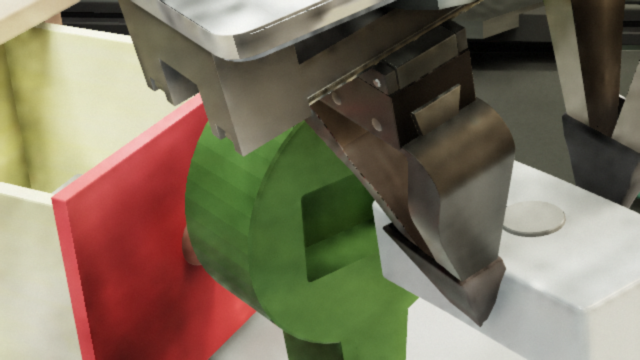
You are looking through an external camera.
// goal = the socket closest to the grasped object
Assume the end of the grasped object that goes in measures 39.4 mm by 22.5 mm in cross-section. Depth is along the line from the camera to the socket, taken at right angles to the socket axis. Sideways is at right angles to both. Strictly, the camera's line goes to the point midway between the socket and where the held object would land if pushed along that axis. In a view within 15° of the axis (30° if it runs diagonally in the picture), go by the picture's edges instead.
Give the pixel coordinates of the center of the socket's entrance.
(369, 211)
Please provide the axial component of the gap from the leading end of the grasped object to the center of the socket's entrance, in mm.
15 mm
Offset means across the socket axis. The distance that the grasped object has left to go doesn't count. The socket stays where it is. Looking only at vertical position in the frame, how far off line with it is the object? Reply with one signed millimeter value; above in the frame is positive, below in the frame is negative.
+8 mm
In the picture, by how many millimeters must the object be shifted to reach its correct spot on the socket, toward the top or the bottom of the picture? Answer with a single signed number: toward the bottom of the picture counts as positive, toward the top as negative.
+8 mm
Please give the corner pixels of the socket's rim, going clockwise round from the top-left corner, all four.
(300, 195), (429, 141), (431, 226), (307, 283)
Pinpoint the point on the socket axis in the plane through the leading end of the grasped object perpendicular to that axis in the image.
(405, 232)
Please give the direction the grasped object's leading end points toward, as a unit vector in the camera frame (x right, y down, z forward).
[-0.55, -0.29, 0.78]
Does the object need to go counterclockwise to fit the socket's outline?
No
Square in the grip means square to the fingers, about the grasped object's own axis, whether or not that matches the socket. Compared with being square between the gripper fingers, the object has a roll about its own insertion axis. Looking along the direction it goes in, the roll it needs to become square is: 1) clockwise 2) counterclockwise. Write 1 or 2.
2
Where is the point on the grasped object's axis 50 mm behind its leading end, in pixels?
(566, 277)
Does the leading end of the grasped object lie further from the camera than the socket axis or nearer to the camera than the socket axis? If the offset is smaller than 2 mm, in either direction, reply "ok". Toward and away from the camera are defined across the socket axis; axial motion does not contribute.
Further
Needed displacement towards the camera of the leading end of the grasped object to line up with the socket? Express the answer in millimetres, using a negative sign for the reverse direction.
6
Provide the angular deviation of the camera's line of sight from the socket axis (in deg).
46 deg
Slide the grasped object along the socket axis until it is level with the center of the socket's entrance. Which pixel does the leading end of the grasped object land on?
(397, 191)
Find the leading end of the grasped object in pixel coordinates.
(433, 211)
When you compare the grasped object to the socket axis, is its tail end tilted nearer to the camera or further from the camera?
Nearer
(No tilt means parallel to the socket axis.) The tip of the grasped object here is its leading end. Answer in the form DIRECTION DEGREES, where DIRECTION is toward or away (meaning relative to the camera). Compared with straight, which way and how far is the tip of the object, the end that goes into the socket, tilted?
away 5
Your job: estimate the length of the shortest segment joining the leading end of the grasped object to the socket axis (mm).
10 mm
